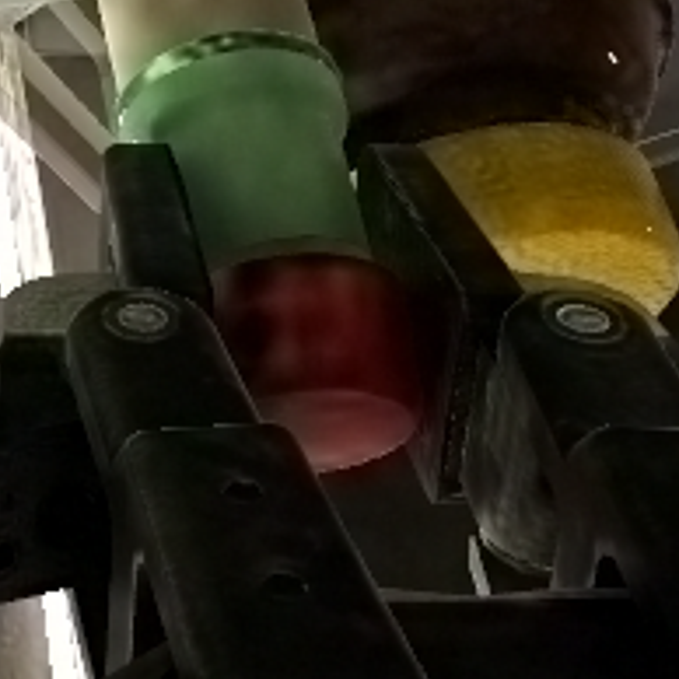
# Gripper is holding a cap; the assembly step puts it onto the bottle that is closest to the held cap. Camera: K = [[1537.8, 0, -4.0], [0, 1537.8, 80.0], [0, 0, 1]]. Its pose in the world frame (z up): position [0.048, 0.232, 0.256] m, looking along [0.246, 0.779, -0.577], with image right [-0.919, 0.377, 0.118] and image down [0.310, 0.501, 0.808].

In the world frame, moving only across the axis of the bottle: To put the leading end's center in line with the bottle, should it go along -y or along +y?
+y
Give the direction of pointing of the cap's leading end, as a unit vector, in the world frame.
[-0.09, 0.03, -1.00]
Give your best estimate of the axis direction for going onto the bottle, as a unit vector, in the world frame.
[0.00, 0.00, -1.00]
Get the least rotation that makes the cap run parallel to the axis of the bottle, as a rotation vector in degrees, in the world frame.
[-2, -5, 0]
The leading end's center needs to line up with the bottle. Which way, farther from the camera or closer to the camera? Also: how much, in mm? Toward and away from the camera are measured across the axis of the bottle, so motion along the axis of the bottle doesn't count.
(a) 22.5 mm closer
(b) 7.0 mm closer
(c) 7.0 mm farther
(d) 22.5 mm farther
c
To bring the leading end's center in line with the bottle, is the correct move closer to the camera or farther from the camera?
farther
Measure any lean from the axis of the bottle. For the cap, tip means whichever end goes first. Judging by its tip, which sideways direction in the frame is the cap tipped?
Right
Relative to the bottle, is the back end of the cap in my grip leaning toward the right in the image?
No
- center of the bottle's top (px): [273, 288]
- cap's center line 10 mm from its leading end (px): [297, 402]
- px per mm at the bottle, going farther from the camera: 4.2
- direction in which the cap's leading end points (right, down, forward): [-0.03, -0.82, 0.58]
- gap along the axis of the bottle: 5.7 mm
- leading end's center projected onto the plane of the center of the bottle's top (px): [271, 258]
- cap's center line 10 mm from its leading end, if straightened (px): [307, 401]
